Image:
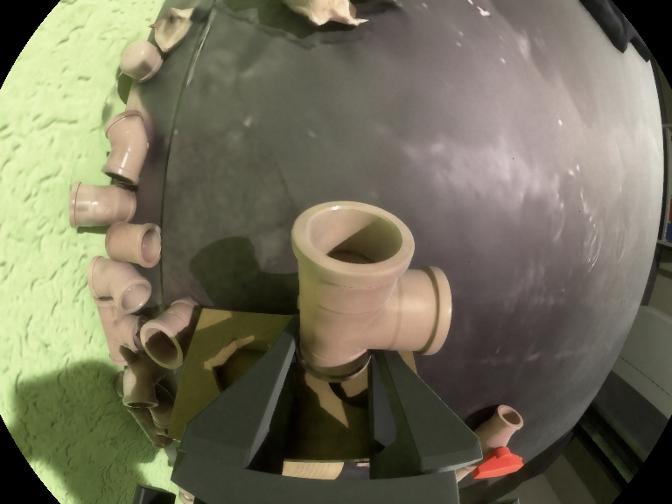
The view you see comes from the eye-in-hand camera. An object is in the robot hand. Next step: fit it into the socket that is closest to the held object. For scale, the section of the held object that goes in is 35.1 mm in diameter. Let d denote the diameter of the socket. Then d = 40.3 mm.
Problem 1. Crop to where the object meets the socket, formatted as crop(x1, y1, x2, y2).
crop(120, 170, 450, 500)
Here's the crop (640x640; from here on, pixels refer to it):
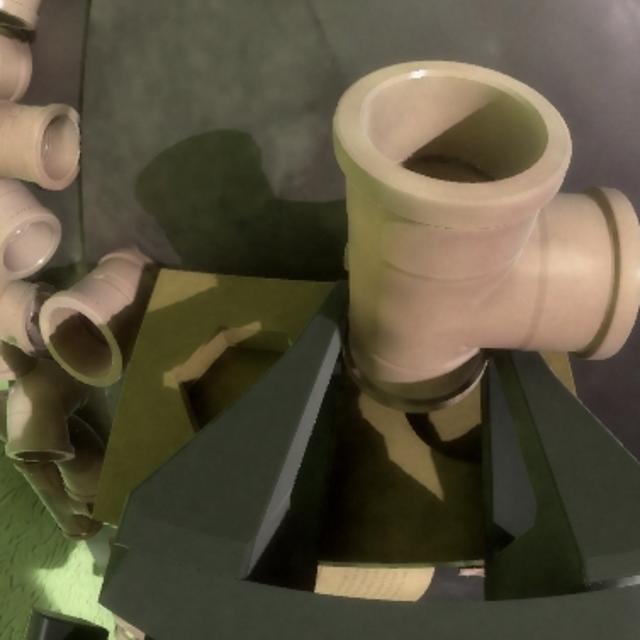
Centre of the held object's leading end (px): x=414, y=348
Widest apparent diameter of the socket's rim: 148 px
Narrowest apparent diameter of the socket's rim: 131 px
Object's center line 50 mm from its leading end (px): x=440, y=206
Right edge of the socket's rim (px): x=546, y=411
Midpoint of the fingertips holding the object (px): x=418, y=301
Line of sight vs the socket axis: 25°
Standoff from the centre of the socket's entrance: 16.5 mm
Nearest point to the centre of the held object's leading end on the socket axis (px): x=488, y=367
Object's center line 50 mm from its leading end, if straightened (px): x=439, y=207
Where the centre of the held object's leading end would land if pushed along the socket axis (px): x=410, y=375
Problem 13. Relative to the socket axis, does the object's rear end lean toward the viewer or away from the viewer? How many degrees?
0°
